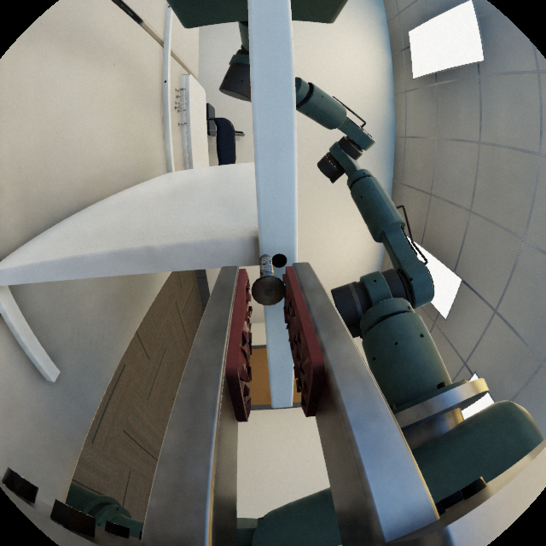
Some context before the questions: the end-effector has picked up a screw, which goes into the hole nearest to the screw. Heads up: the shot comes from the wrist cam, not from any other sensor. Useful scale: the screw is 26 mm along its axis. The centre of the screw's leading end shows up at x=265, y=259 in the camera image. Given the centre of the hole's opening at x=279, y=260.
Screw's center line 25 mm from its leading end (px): x=268, y=290
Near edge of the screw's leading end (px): x=264, y=253
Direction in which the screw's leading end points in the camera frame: [-0.06, -0.42, 0.90]
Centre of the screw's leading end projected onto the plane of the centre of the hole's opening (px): x=265, y=257

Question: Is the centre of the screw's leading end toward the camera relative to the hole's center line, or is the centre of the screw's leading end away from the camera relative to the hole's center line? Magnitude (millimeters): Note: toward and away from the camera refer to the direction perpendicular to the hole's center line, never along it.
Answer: Toward, 2.2 mm

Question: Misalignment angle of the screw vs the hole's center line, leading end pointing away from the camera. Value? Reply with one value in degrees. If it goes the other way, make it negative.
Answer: +4.8

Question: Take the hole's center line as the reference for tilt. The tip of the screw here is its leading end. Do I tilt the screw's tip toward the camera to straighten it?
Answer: Yes.
